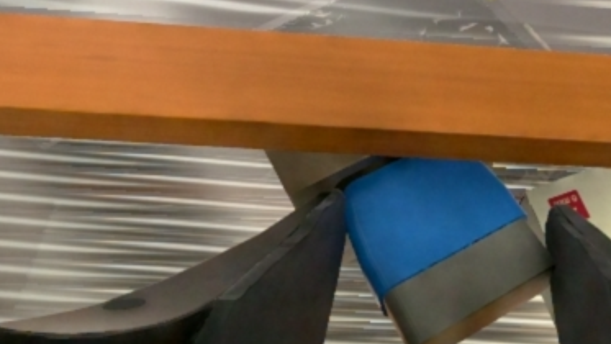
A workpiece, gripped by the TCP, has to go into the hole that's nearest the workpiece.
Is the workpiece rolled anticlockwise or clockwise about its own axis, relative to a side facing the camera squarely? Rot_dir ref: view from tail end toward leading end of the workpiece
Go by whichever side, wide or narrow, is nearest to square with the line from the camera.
clockwise
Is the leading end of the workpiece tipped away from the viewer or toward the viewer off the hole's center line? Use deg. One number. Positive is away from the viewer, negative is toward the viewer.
10
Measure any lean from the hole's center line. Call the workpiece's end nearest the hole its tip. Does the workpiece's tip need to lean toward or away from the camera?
It needs to lean toward the camera.
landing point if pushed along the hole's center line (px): (395, 169)
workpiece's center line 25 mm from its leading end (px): (438, 237)
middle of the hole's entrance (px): (406, 163)
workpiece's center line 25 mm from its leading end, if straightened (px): (440, 241)
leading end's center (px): (398, 174)
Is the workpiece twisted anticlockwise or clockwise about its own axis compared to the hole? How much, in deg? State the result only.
0°
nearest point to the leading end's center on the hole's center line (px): (409, 167)
